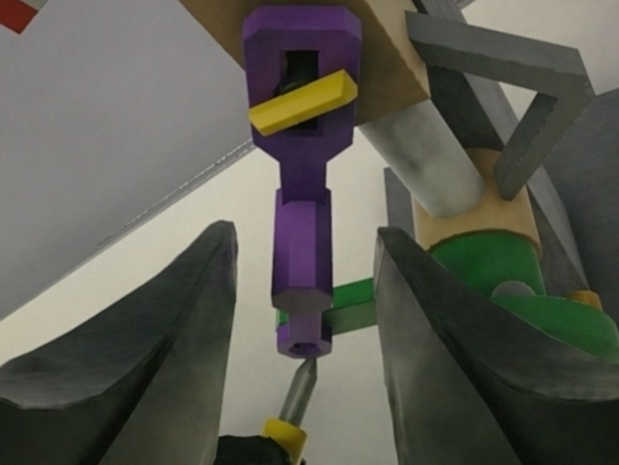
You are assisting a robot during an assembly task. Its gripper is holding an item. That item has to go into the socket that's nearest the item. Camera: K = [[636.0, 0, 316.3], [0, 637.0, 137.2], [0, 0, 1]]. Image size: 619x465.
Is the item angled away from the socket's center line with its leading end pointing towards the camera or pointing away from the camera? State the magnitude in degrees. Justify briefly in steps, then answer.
If it were straight, the item would be seen about 69° from end-on
It's seen about 76° from end-on
Its rear end leans 76 - 69 = 7° away from the camera, so its leading end points towards the camera
Final answer: towards, 7°

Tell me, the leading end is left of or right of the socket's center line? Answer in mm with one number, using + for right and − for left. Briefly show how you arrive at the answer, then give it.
Leading end at (313, 356), socket at (304, 348)
Gap along the axis ≈ 2.3 mm
Pushed straight in, it lands at (313, 350)
Its miss has a component of 8.5 px right
Scale that way ≈ 3.08 px/mm
Offset = 8.5 / 3.08 = 2.8 mm
Final answer: 2.8

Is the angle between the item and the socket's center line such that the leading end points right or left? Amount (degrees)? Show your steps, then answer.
Leading end at (313, 356)
20 mm back along its center line: (290, 419)
If it were straight, that would be at (313, 422)
The difference has a component of 23.3 px left
At about 3.29 px/mm, that's 23.3 / 3.29 = 7.1 mm
Its rear end leans asin(7.1 / 20) = 21° that way, so its leading end points right
Final answer: right, 21°

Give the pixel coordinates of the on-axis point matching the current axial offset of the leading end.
(304, 355)
